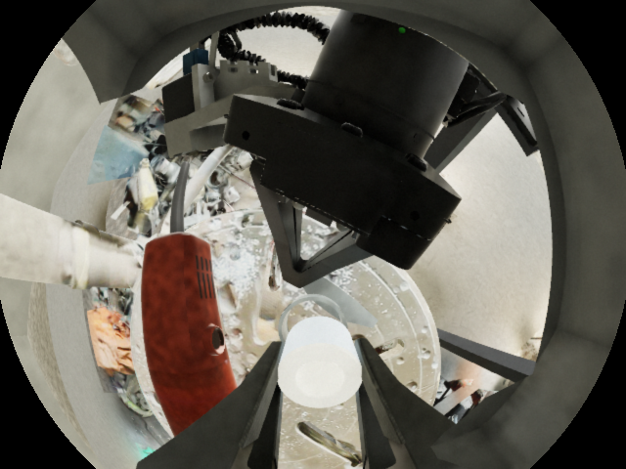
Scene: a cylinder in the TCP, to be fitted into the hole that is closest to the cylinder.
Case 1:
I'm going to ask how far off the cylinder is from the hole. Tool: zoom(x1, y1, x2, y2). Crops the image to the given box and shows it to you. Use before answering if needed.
zoom(230, 260, 380, 410)
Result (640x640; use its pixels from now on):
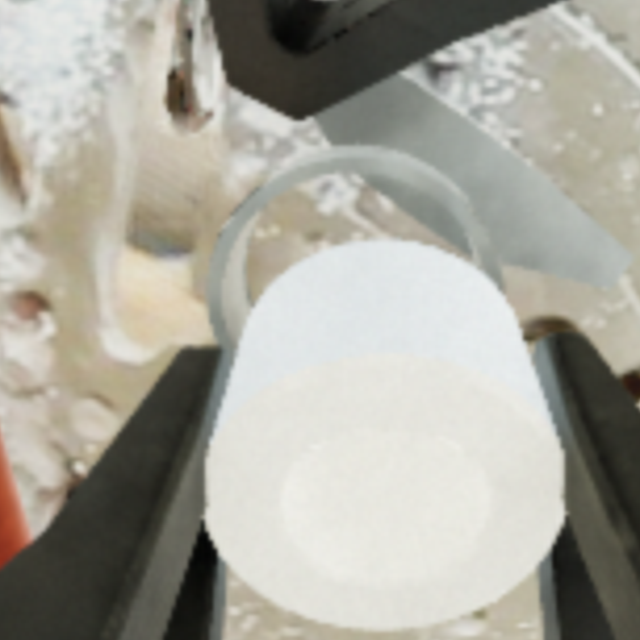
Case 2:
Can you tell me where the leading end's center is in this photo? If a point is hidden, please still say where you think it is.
x=381, y=361
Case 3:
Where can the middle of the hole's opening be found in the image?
x=353, y=300
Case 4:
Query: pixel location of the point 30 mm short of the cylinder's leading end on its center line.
x=385, y=500
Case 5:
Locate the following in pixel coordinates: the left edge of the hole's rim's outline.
x=221, y=297
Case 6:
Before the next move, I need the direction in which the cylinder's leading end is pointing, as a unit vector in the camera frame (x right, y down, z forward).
[0.01, 0.01, 1.00]
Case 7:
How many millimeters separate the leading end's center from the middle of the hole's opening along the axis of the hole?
Can't tell exactly when looking along the axis: roughly 5 to 19 mm. A side view would help.
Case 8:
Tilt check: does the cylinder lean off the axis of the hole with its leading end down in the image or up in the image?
Up
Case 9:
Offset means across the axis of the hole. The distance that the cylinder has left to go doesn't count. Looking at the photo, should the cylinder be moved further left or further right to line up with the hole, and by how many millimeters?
Further left, 3.7 mm
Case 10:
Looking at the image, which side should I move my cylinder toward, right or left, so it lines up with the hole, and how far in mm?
Left, 3.7 mm
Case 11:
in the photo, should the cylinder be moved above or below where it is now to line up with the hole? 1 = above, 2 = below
1
